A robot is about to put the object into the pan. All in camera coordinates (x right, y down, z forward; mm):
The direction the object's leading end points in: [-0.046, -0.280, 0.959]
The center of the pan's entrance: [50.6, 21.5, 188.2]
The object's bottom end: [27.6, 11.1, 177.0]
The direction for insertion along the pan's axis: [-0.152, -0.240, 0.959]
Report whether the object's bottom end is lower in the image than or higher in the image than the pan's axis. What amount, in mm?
higher, 13 mm
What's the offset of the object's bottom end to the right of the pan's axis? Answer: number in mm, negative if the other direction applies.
-24
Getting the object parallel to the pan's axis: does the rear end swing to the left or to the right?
right
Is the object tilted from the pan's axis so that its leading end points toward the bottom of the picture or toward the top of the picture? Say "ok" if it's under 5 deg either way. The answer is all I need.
ok
